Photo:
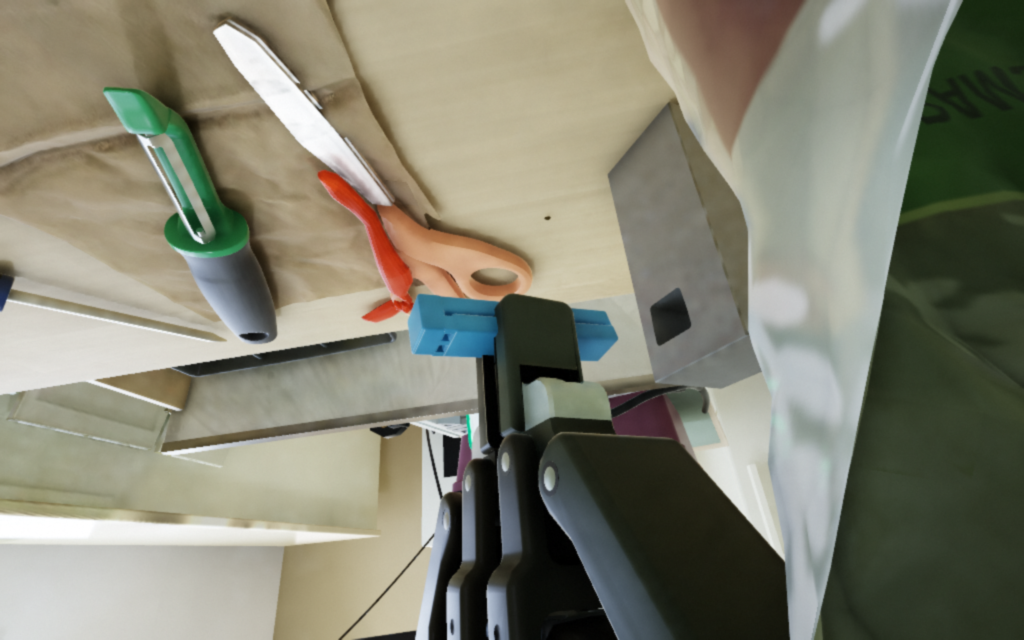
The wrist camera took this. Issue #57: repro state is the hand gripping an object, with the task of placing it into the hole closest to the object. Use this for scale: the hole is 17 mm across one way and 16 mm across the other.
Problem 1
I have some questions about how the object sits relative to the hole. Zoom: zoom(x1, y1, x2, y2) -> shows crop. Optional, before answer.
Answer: zoom(440, 150, 770, 480)
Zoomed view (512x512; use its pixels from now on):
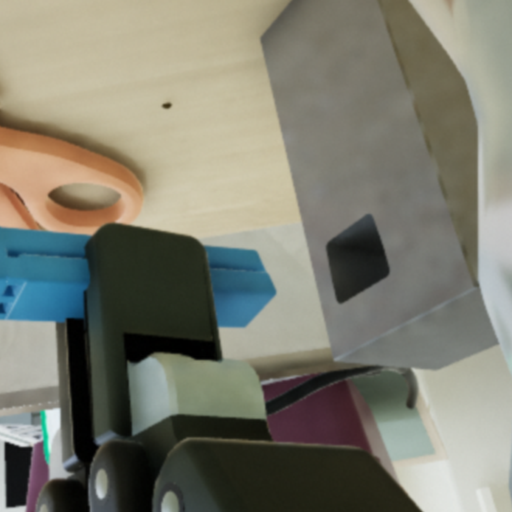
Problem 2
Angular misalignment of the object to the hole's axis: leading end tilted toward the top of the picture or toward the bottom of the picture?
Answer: Up
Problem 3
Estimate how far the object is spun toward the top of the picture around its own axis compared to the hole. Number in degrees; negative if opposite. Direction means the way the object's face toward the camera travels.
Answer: +12
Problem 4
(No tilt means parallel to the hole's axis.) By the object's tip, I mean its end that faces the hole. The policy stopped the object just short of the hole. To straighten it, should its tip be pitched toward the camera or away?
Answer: Its tip should be pitched toward the camera.
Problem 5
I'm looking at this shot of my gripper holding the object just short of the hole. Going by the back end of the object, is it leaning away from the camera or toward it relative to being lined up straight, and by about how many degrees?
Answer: Toward the camera, 3°
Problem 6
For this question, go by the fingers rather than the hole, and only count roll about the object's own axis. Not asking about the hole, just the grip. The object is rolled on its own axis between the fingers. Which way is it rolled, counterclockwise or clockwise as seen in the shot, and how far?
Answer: Counterclockwise, 11°
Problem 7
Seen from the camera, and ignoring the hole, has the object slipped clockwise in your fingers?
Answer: No
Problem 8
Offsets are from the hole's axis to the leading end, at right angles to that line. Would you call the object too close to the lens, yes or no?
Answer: Yes
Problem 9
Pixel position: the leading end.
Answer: (255, 288)
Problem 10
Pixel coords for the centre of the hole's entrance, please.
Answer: (355, 258)
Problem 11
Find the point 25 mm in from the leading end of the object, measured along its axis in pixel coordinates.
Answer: (146, 283)
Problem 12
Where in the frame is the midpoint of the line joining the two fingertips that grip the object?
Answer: (129, 256)
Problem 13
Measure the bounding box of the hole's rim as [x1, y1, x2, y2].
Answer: [323, 209, 391, 306]
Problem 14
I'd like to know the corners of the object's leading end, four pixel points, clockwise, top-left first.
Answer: (261, 247), (282, 293), (248, 330), (229, 284)
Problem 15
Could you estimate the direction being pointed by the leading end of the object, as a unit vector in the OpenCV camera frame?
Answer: [0.89, 0.06, 0.45]
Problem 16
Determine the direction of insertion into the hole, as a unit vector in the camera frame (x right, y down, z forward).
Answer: [0.91, 0.12, 0.40]
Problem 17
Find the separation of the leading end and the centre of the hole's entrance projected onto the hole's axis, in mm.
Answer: 30.9
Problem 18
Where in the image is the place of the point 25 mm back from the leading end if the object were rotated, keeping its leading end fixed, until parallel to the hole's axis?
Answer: (143, 274)
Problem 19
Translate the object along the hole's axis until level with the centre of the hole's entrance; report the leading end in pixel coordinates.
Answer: (372, 304)
